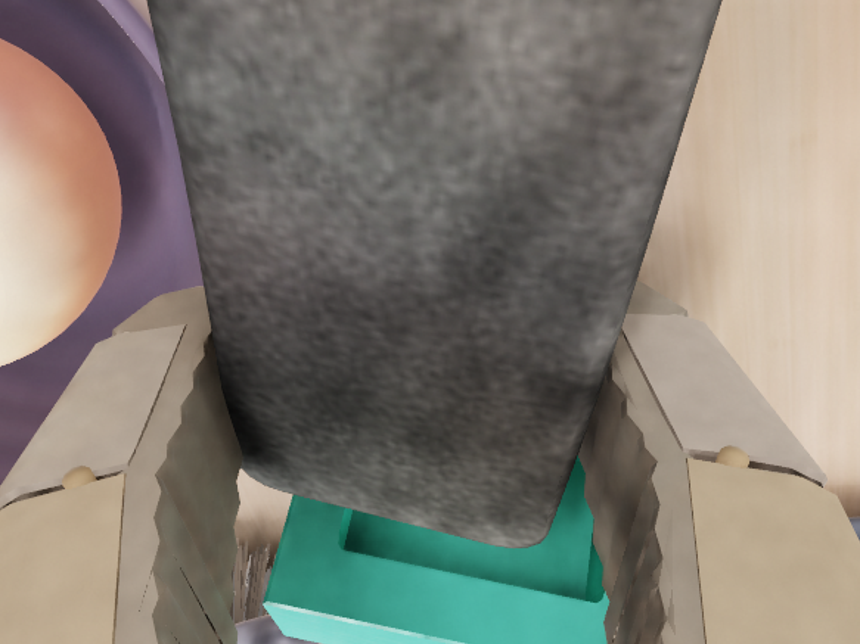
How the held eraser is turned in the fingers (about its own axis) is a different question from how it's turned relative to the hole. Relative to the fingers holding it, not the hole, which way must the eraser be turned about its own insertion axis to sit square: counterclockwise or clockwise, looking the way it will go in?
Counterclockwise
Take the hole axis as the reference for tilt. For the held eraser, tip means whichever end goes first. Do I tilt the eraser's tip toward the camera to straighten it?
No.
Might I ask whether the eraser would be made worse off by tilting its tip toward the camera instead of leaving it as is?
Yes
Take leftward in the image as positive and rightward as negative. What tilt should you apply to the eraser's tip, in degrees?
4°
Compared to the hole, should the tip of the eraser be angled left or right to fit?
Left.
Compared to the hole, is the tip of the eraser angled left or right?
Right.
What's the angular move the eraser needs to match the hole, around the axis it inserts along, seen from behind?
4 degrees counterclockwise
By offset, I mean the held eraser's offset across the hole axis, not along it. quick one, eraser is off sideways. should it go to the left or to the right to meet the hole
to the right
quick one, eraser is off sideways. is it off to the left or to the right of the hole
to the left
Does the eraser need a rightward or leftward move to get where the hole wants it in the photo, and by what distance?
Rightward, 14.6 mm
